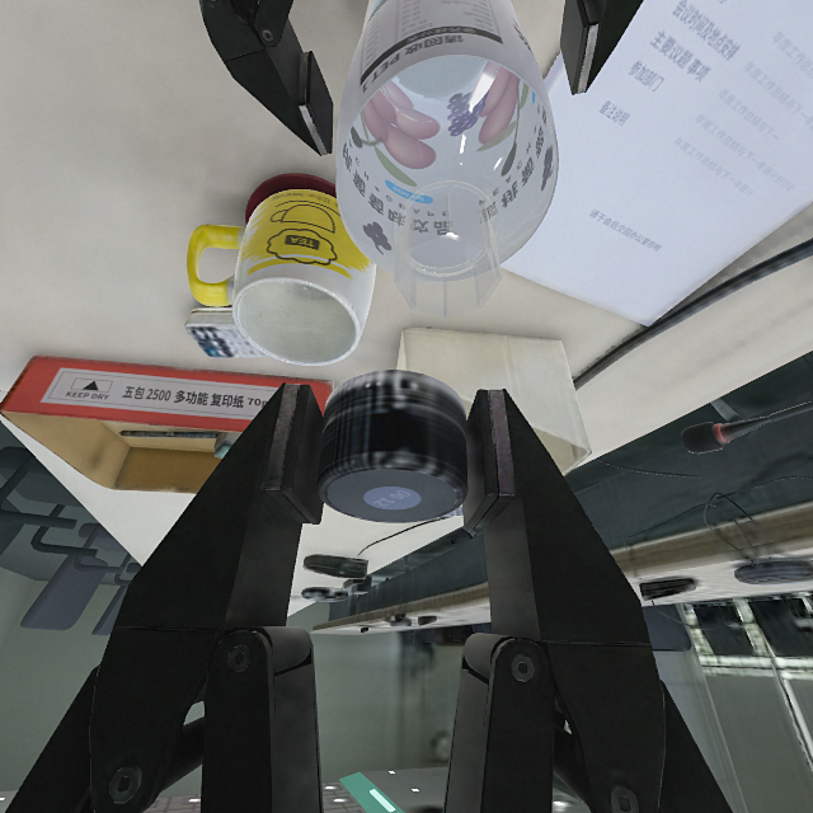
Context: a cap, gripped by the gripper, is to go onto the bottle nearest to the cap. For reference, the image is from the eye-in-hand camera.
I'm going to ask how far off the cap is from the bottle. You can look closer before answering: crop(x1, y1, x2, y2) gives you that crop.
crop(270, 80, 670, 480)
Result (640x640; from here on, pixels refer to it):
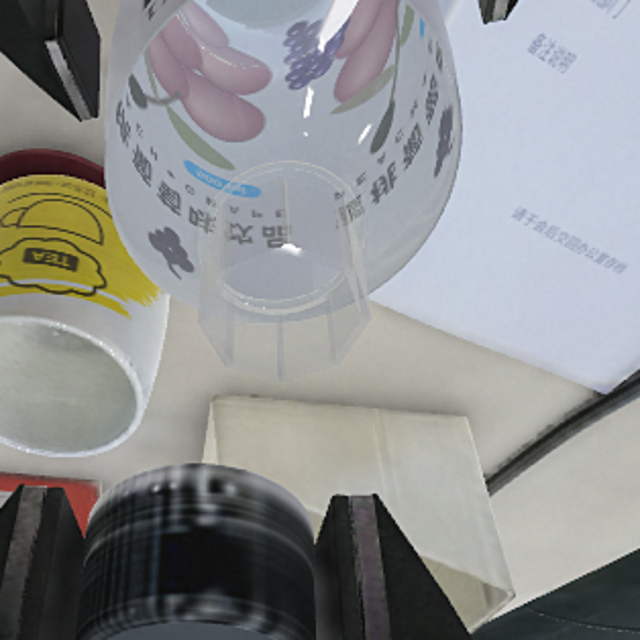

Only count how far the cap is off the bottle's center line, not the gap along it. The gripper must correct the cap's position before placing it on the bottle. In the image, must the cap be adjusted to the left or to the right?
To the right

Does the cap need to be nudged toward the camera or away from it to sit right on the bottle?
Toward it

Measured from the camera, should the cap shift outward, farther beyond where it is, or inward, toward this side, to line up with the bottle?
Inward

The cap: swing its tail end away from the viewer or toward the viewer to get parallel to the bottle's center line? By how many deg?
5° away

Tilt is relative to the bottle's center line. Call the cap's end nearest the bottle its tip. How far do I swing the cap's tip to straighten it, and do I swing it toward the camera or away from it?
5°, toward the camera

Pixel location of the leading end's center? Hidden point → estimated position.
x=200, y=535

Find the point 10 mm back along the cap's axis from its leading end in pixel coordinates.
x=197, y=597

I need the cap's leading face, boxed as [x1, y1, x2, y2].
[88, 461, 312, 592]

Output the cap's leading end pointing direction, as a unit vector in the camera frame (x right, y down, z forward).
[0.02, -0.81, 0.59]

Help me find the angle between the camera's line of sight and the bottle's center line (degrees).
41

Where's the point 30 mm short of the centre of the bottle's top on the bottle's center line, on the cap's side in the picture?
x=292, y=480

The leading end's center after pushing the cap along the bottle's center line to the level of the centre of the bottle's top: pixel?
x=206, y=372

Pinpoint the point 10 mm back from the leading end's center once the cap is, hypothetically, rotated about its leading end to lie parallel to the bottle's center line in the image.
x=197, y=600

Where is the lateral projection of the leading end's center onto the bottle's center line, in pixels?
x=293, y=493

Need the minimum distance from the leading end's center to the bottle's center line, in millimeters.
16.5
